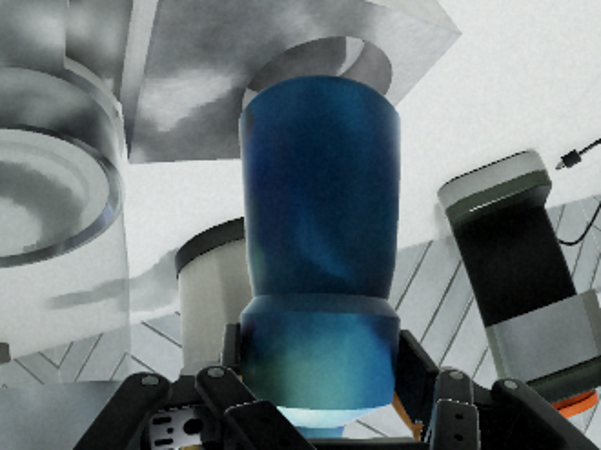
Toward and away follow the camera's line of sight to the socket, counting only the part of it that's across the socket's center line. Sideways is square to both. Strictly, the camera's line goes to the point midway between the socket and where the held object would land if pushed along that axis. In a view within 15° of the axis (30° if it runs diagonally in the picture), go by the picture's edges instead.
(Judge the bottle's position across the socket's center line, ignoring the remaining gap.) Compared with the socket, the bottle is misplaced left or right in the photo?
Left
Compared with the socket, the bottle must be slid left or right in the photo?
Right
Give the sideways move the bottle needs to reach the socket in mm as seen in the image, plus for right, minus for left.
+4.2 mm
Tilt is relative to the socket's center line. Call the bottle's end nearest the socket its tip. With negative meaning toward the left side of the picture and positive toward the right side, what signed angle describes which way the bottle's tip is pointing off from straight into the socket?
+18°
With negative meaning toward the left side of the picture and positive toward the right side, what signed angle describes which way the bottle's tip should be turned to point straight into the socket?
-18°
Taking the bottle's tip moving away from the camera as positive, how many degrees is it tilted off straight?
-2°
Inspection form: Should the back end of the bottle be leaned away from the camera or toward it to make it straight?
The back end should be leaned 2° toward the camera.
